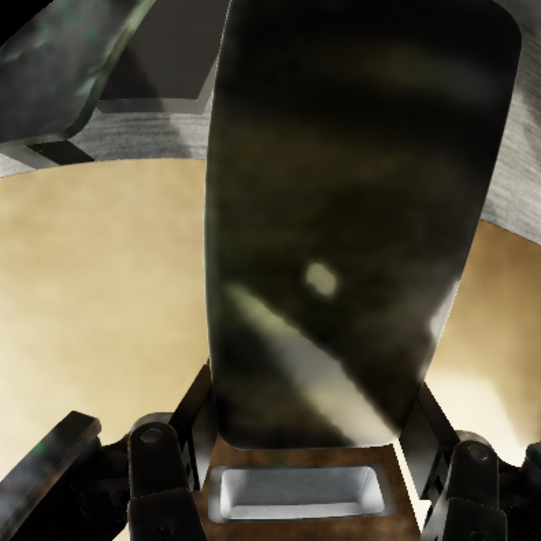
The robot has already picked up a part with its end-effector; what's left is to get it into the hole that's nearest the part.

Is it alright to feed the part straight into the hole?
No. Move the part 8.6 mm toward the camera. Then slide it straight in.
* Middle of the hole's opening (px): (302, 492)
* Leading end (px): (309, 430)
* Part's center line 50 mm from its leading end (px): (325, 307)
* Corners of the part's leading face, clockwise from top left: (235, 412), (375, 411), (386, 449), (232, 452)
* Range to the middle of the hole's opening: 14.0 cm
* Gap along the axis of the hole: 29.7 mm
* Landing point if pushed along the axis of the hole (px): (303, 475)
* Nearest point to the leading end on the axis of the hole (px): (307, 448)
